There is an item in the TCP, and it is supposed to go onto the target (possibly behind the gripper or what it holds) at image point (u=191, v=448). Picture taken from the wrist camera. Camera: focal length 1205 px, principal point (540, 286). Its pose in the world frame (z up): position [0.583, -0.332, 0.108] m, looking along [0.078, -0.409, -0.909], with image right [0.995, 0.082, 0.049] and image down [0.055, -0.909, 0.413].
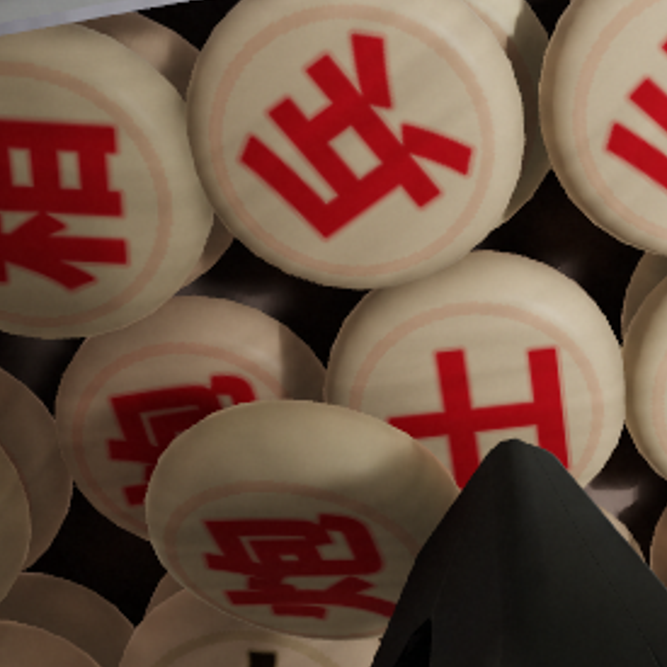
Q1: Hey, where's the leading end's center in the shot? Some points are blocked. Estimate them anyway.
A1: (321, 487)
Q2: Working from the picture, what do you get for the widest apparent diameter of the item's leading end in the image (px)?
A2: 299 px
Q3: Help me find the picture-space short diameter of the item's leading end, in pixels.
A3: 175 px
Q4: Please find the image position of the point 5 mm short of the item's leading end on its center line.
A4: (307, 536)
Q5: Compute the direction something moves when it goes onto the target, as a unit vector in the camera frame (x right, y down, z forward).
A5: [-0.05, -0.41, 0.91]
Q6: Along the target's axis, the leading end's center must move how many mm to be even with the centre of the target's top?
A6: 11 mm
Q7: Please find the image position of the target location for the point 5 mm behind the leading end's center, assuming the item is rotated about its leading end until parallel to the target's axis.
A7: (314, 522)
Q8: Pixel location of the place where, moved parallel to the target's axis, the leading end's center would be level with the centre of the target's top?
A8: (335, 421)
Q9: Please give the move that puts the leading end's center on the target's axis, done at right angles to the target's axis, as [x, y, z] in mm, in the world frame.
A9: [-13.3, -3.6, 0.0]
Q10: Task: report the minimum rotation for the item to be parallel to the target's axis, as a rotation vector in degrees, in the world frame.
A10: [-19, 7, 0]
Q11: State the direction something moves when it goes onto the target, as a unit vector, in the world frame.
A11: [0.00, 0.00, -1.00]
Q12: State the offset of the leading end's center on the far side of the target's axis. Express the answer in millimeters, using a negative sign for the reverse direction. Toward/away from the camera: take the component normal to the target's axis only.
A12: -7
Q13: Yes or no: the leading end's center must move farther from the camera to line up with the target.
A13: yes
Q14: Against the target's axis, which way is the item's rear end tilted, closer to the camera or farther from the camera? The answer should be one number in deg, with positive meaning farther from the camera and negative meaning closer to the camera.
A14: 20
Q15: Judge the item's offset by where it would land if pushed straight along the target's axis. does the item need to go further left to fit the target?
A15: yes
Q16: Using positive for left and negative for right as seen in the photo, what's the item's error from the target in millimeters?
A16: -12 mm
